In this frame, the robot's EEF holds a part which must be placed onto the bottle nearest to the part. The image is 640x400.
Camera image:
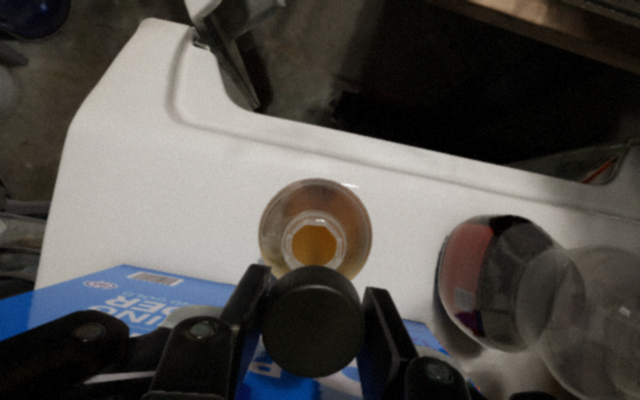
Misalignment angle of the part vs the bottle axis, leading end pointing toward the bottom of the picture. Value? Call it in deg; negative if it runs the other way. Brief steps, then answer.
Leading end at (313, 310)
10 mm back along its center line: (313, 327)
If it were straight, that would be at (312, 321)
The difference has a component of 6.3 px toward the bottom of the picture
At about 3.54 px/mm, that's 6.3 / 3.54 = 1.8 mm
Its rear end leans asin(1.8 / 10) = 10° that way, so its leading end points toward the top of the picture
Answer: -10
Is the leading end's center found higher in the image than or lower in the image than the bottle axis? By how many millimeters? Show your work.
Leading end at (313, 310), bottle at (313, 250)
Gap along the axis ≈ 35.9 mm
Pushed straight on, it lands at (315, 284)
Its miss has a component of 34.7 px toward the bottom of the picture
Scale that way ≈ 2.44 px/mm
Offset = 34.7 / 2.44 = 14.2 mm
Answer: Lower, 14.2 mm
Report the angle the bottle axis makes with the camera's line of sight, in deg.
7°
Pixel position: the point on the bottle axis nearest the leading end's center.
(311, 264)
